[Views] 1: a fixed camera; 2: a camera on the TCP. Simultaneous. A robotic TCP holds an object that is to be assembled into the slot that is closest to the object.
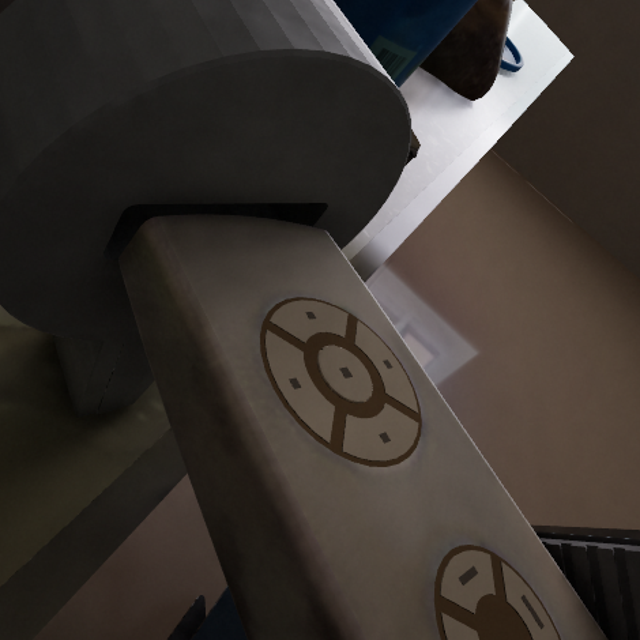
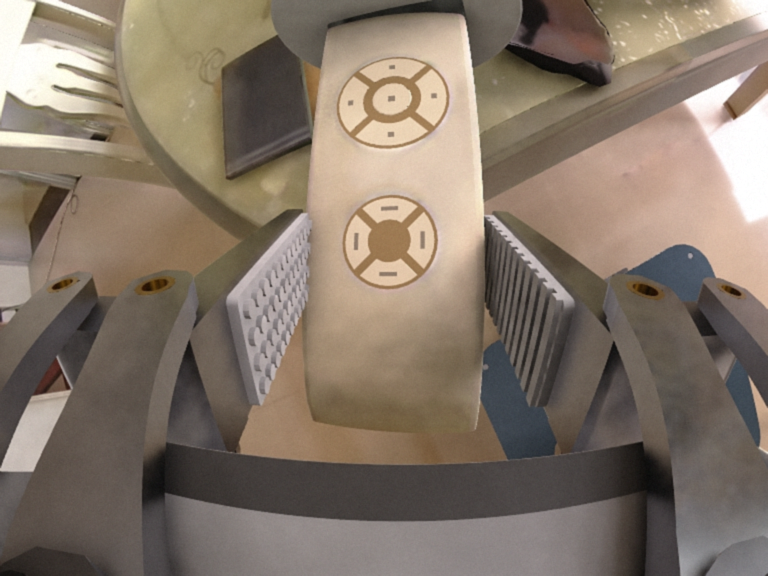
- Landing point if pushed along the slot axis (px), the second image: (396, 21)
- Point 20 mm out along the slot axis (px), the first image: (265, 308)
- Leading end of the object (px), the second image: (396, 25)
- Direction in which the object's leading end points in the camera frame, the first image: [-0.46, -0.77, 0.45]

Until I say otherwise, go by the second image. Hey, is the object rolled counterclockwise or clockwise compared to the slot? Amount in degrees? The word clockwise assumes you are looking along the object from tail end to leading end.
Clockwise, 7 degrees

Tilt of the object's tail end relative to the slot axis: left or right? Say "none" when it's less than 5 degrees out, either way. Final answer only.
none
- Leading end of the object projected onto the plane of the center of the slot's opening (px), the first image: (227, 228)
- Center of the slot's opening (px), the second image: (397, 22)

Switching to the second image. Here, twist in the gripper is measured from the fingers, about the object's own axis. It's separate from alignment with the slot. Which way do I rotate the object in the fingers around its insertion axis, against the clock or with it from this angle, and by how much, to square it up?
With the clock, 10°

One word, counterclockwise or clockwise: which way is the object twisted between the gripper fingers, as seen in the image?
counterclockwise

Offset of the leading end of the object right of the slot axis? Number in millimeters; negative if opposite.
-0.1
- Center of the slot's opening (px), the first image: (226, 228)
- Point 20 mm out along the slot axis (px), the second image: (398, 64)
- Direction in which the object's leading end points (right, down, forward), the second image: [0.01, -1.00, 0.06]
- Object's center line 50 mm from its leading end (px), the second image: (396, 146)
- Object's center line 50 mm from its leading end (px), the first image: (347, 460)

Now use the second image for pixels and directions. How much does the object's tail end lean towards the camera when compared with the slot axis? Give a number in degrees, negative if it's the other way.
2
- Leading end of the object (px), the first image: (231, 236)
